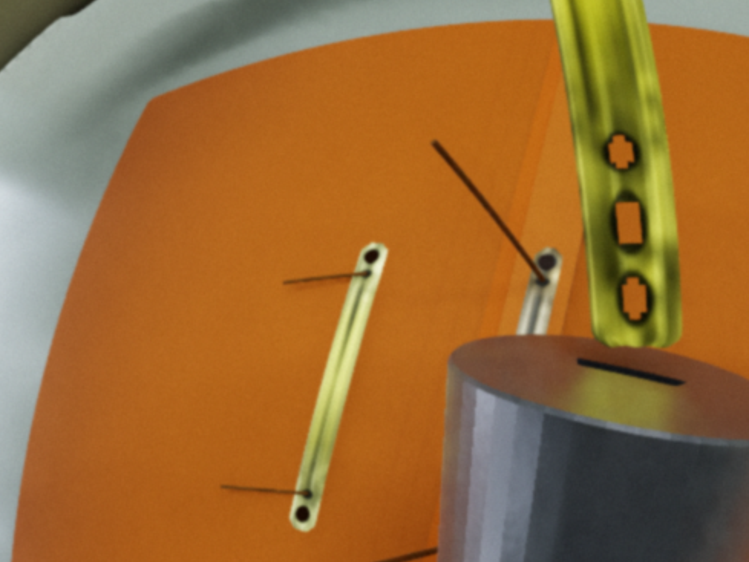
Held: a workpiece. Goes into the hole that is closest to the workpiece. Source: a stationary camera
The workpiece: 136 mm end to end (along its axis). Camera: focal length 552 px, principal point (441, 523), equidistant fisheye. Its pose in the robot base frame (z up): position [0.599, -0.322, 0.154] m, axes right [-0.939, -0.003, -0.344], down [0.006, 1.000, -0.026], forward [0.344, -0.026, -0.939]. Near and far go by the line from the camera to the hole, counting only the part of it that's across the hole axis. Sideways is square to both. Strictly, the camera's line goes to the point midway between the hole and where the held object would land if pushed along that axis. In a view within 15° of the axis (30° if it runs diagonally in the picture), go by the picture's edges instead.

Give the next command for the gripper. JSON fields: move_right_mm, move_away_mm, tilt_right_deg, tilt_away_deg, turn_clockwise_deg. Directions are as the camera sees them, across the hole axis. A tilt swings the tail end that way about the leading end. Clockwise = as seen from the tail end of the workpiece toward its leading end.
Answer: {"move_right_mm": -0.4, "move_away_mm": -2.1, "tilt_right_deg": 11, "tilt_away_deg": -2, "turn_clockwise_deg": 0}
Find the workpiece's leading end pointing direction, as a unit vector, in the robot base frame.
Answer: [0.04, 0.89, -0.45]
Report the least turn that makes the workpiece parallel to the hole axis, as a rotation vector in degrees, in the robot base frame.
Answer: [-2, -5, -9]
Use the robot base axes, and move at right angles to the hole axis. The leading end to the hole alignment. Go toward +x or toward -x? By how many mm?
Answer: 0.5 mm +x
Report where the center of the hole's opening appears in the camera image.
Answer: (629, 372)
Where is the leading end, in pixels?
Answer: (636, 346)
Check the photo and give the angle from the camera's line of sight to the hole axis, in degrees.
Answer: 78
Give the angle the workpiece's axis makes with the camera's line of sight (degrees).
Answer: 82
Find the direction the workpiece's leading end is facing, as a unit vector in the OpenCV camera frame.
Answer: [0.12, 0.90, 0.42]
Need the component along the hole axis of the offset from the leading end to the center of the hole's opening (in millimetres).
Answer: 3.5
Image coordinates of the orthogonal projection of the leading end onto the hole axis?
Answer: (633, 348)
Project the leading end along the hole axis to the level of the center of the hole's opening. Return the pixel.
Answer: (632, 369)
